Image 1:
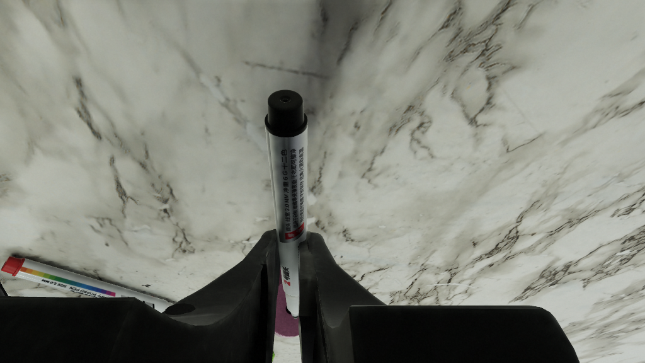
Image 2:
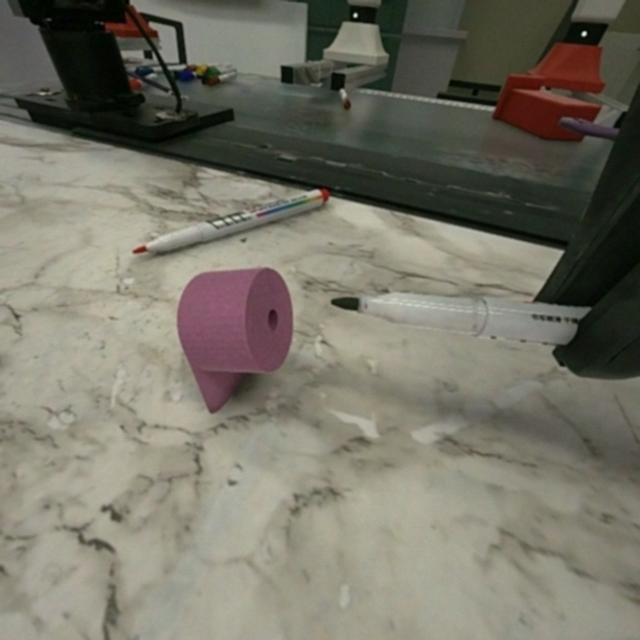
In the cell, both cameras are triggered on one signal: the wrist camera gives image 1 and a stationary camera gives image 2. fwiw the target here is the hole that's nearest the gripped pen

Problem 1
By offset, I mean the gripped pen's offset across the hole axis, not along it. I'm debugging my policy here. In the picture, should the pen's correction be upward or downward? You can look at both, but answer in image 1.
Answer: Upward
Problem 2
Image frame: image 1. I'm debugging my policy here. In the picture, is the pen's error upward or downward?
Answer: Downward
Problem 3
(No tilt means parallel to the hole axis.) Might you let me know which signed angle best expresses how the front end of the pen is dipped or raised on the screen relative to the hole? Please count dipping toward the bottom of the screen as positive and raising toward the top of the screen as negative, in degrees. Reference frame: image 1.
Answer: +17°
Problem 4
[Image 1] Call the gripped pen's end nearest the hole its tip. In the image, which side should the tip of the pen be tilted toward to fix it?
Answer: Left
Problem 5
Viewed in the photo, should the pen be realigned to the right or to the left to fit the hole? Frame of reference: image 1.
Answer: Left
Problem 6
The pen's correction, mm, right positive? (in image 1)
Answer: -0.7 mm
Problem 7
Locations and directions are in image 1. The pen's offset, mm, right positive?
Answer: 0.7 mm
